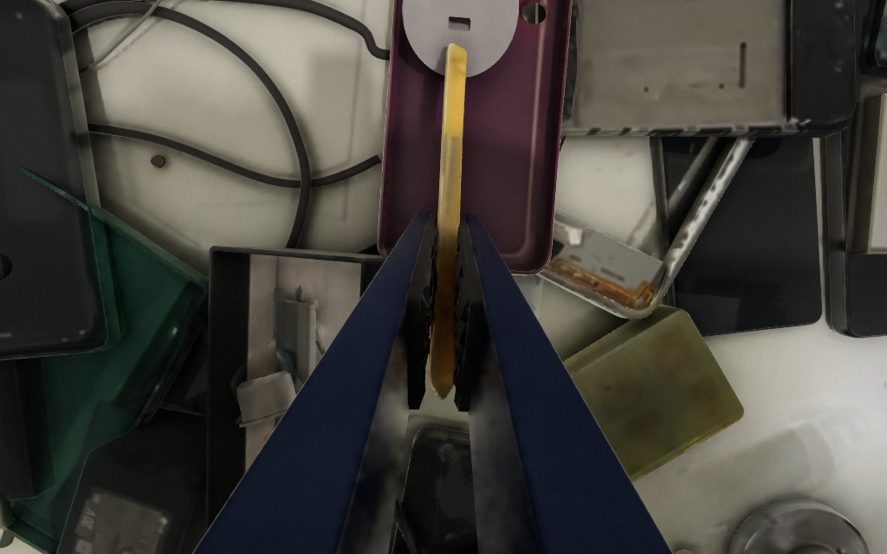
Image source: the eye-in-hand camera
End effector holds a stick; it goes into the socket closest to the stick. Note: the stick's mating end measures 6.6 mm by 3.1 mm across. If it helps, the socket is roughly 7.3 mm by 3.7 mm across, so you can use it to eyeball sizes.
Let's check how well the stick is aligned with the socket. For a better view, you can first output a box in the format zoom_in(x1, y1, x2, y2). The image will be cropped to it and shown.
zoom_in(410, 0, 550, 140)
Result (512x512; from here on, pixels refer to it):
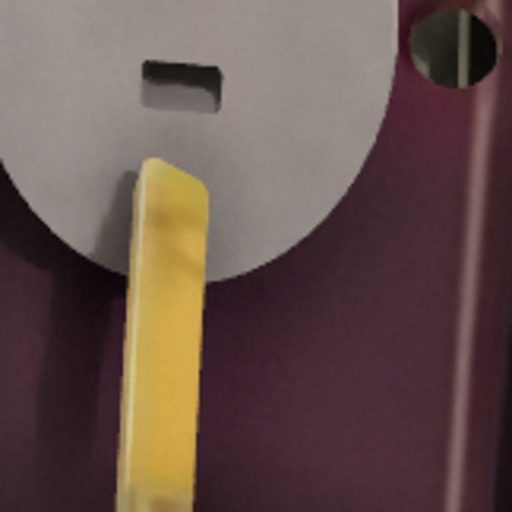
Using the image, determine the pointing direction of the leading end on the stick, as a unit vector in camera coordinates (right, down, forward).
[0.05, -0.98, 0.20]
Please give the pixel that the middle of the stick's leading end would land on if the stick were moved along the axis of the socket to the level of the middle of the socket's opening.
[174, 139]
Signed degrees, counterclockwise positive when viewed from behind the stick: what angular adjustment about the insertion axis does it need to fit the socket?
+18
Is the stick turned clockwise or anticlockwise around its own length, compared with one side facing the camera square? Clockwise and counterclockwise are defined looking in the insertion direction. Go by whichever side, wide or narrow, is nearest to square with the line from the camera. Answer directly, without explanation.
Clockwise
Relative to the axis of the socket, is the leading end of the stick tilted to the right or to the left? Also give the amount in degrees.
Left, 1°
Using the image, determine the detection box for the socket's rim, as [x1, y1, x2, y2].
[139, 59, 224, 114]
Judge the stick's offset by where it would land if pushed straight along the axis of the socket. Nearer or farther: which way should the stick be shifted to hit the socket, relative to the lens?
Nearer
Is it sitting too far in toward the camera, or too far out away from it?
Too far out away from it
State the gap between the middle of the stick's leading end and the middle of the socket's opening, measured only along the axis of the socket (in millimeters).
4.7 mm
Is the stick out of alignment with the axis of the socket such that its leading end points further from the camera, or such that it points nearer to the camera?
Nearer
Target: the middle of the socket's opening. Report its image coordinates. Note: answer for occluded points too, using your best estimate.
[181, 87]
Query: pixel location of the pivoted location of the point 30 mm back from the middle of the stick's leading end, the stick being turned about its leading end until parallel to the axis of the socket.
[151, 450]
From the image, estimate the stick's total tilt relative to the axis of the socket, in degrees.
2°
